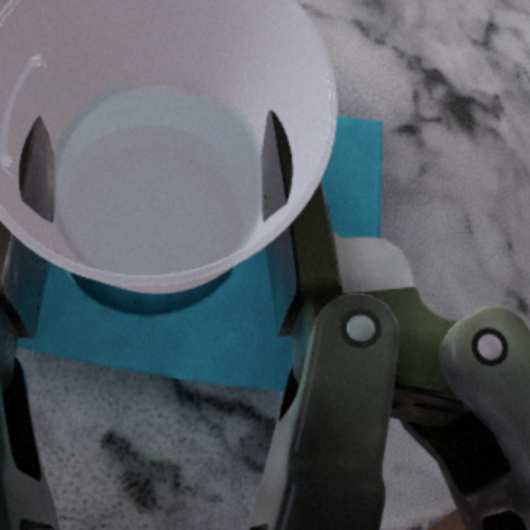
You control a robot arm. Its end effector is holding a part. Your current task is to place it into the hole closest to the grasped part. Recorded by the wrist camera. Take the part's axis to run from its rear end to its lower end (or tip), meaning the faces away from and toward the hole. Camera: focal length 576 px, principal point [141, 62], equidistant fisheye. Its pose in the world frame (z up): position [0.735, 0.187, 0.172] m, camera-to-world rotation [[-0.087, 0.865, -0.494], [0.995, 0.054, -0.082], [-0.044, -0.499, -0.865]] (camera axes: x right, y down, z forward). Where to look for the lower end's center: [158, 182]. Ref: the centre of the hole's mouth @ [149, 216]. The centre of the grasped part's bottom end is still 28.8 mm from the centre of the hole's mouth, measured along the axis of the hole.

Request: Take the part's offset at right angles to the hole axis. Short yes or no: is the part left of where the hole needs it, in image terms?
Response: No

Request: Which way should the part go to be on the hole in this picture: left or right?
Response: left

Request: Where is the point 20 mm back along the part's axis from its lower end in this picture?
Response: [155, 154]

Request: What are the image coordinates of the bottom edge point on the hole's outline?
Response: [149, 316]

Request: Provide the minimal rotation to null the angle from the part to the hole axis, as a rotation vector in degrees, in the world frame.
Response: [0, -5, 0]

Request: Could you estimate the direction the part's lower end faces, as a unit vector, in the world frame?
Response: [-0.09, 0.01, -1.00]

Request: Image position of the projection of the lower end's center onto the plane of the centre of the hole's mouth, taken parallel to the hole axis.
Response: [160, 218]

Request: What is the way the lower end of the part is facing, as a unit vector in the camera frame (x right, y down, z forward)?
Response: [0.06, 0.42, 0.90]

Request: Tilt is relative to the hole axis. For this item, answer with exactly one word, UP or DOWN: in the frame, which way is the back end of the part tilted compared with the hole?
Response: DOWN

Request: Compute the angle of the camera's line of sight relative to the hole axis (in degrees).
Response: 15

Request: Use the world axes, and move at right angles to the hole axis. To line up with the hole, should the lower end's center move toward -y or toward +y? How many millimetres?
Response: 2.8 mm -y

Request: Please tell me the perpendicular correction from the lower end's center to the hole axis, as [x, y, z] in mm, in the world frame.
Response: [-0.3, -2.8, 0.0]

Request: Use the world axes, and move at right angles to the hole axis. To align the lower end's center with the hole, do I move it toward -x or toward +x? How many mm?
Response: 0.3 mm -x

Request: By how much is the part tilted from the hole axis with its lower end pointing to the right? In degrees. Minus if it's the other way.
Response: 1

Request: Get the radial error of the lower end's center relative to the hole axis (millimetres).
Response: 2.8
